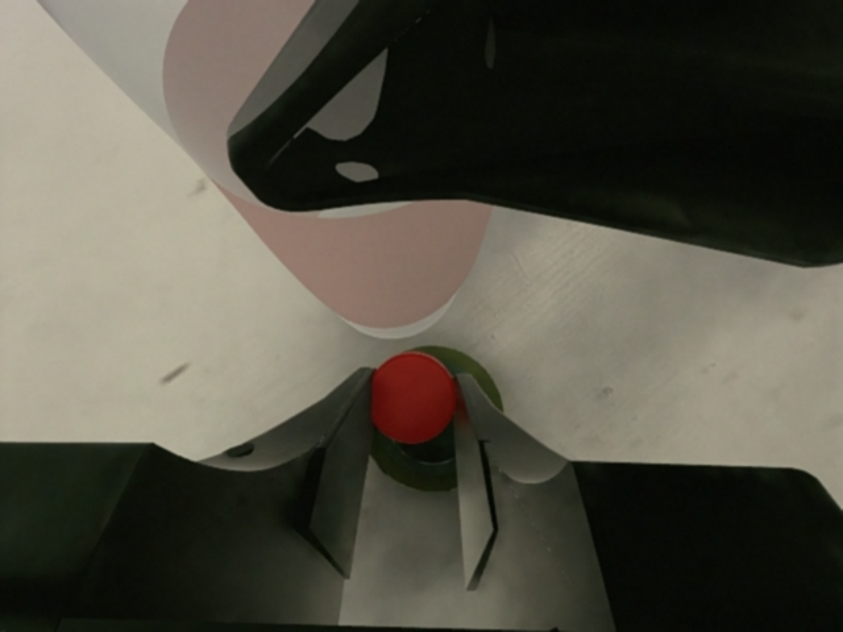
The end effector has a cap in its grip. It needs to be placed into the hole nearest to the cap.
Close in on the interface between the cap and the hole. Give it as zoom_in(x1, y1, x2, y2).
zoom_in(280, 300, 530, 550)
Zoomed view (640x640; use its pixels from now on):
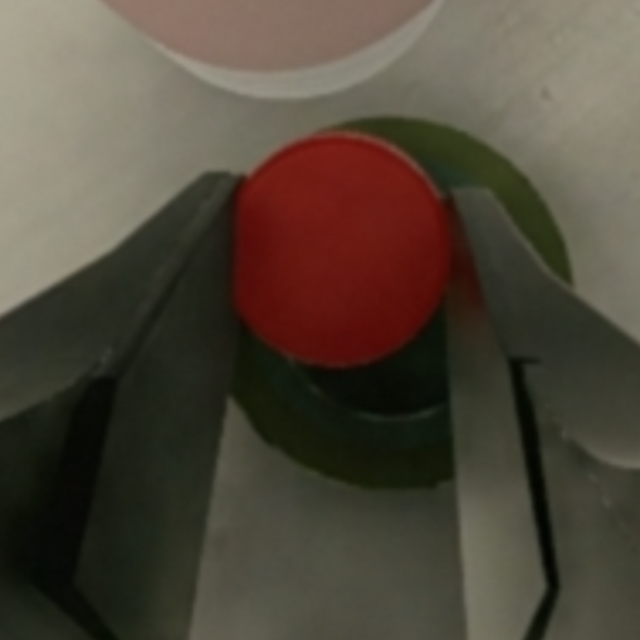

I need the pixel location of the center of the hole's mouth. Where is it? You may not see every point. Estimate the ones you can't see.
[390, 296]

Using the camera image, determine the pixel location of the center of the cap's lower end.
[339, 240]

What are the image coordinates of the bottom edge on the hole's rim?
[391, 421]

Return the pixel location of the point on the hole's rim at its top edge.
[389, 178]

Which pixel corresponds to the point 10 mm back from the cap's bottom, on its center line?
[335, 250]

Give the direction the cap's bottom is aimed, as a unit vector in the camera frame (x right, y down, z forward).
[0.03, 0.05, 1.00]

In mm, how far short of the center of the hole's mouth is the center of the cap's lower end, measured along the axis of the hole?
Unclear from nearly end-on: probably 0 to 16 mm. A side view would help.

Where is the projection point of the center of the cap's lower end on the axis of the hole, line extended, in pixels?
[390, 295]

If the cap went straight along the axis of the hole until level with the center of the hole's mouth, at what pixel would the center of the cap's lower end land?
[340, 242]

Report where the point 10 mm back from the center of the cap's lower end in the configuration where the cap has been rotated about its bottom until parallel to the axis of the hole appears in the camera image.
[335, 234]

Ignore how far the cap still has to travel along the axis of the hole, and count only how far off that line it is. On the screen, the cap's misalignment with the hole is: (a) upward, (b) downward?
(a) upward

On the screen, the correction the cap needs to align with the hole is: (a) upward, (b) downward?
(b) downward

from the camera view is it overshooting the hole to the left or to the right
to the left

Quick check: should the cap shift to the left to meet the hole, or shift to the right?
It should shift to the right.

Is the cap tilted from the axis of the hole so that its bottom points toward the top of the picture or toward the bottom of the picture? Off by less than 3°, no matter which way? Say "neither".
Up
